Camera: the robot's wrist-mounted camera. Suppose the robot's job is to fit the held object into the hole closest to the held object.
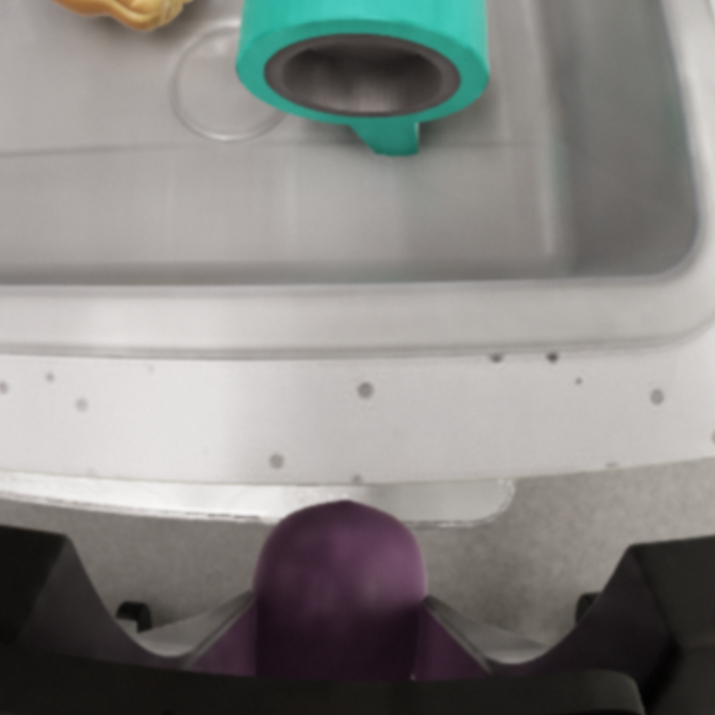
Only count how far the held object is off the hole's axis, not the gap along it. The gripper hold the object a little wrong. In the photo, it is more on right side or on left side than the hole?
Right side
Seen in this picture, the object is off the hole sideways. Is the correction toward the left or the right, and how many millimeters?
Toward the left, 1.8 mm
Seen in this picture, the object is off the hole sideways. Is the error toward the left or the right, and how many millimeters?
Toward the right, 1.8 mm
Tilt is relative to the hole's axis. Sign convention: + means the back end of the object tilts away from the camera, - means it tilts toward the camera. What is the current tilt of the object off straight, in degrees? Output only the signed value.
-2
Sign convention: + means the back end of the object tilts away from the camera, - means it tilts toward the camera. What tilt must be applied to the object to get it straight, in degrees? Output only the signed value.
+2
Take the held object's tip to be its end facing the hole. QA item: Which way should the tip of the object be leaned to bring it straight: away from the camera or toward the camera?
The tip should be leaned 2° toward the camera.
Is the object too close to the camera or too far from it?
Too close
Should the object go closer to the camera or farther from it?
Farther
